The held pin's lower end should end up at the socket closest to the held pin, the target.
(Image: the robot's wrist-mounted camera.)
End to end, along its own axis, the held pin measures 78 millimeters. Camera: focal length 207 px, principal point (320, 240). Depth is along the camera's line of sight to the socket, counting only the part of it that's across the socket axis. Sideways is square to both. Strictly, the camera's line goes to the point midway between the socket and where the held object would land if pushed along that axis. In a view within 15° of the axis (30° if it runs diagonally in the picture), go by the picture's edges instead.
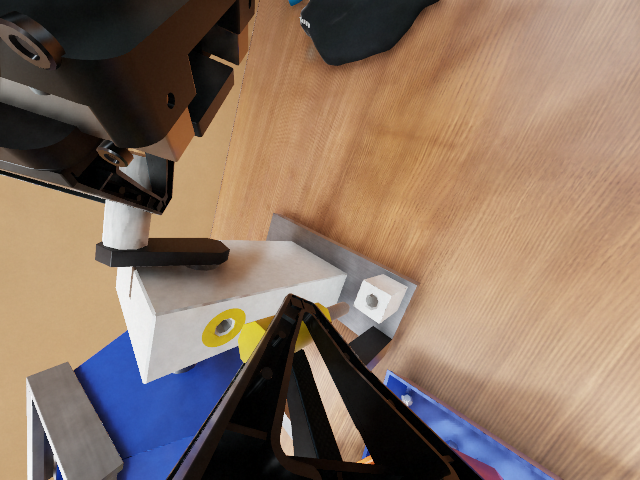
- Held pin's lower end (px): (346, 306)
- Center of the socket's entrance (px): (371, 301)
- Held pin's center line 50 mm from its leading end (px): (301, 325)
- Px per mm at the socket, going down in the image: 1.4
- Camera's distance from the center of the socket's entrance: 16.9 cm
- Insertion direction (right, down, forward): [0.62, 0.02, 0.78]
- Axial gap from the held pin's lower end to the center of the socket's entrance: 2.82 cm
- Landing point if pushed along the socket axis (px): (365, 298)
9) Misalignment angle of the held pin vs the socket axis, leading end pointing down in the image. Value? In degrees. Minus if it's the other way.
0
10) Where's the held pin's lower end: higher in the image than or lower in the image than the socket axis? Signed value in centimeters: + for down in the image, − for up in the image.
-0.35
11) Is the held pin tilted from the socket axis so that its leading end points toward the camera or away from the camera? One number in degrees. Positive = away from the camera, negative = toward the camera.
8
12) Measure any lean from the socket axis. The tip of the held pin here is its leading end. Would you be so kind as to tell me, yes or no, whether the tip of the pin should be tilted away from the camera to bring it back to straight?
No
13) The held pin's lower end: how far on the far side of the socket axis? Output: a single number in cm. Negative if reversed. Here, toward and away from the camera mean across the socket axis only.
0.28
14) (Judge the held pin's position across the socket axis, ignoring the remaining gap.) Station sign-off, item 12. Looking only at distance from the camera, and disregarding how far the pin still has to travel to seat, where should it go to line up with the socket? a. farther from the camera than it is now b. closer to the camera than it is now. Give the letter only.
b
